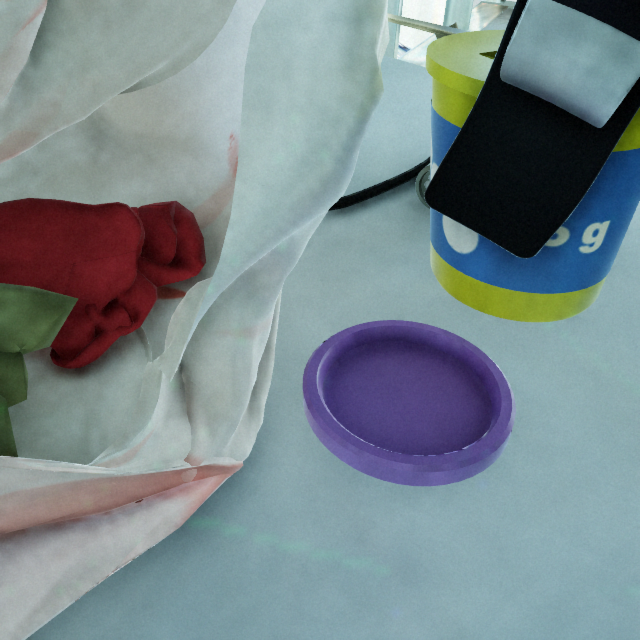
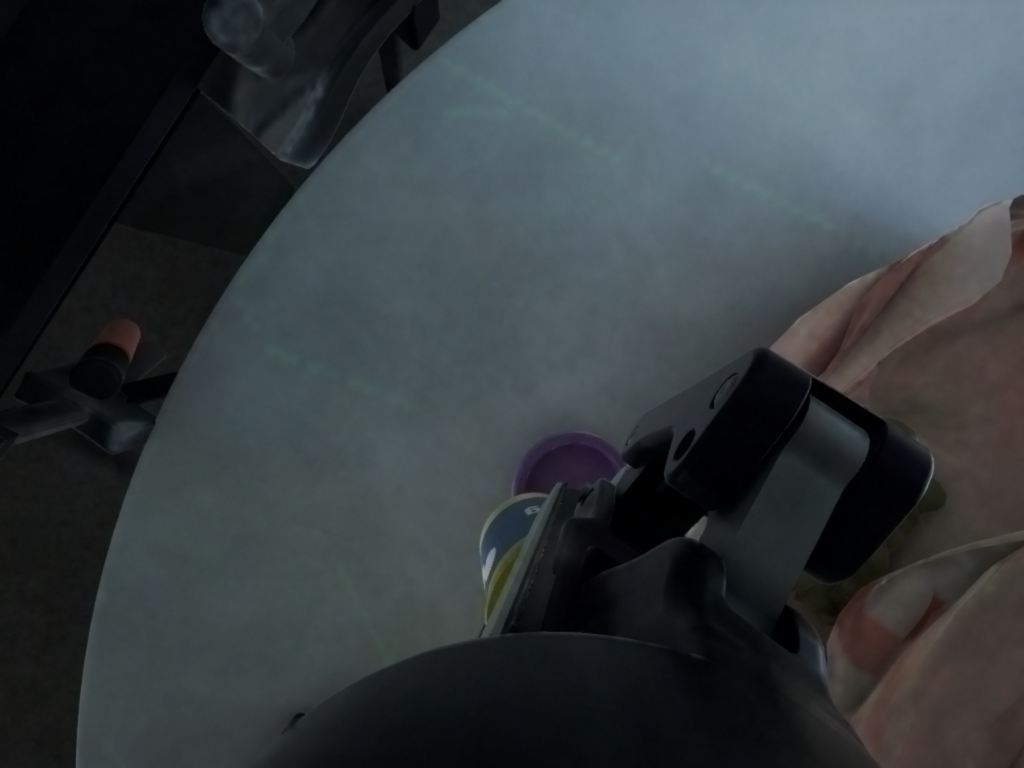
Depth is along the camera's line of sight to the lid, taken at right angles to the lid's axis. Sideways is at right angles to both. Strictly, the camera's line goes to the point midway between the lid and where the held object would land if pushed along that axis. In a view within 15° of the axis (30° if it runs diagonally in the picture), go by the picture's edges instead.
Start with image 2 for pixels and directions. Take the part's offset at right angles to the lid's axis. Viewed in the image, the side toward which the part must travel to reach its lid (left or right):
Right
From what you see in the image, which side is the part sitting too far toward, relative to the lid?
The left
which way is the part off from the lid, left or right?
left
